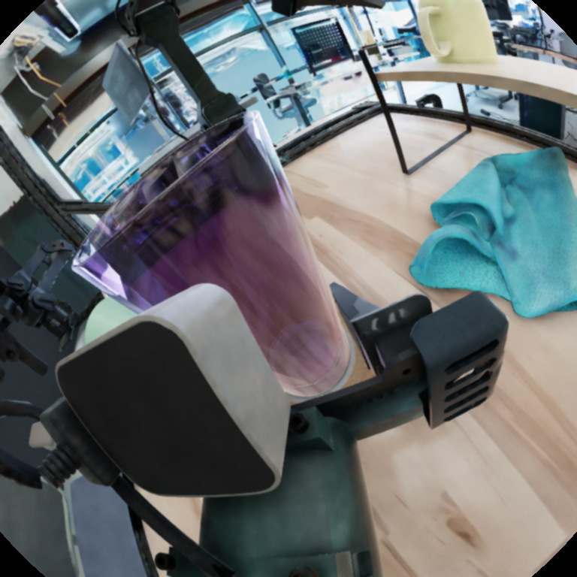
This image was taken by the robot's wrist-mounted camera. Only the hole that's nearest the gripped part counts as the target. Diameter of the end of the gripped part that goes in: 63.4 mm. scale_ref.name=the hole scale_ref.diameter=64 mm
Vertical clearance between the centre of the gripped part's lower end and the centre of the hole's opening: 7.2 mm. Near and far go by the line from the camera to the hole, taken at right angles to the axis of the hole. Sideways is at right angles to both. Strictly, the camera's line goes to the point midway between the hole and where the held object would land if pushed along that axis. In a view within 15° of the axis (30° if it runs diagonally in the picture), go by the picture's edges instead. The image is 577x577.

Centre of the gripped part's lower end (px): [309, 357]
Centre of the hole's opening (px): [309, 359]
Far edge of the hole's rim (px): [288, 335]
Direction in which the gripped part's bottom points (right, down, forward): [0.42, 0.59, 0.68]
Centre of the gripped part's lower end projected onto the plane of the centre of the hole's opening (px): [313, 361]

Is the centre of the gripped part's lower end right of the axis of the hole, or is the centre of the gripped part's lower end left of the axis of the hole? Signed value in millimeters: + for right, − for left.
0.9

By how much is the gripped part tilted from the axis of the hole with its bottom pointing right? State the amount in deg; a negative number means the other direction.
0

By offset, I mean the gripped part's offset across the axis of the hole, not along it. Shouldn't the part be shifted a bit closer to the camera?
No

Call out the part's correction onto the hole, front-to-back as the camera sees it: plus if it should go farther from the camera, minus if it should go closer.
+3.4 mm

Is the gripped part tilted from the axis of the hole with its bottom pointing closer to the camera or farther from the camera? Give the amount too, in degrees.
0°
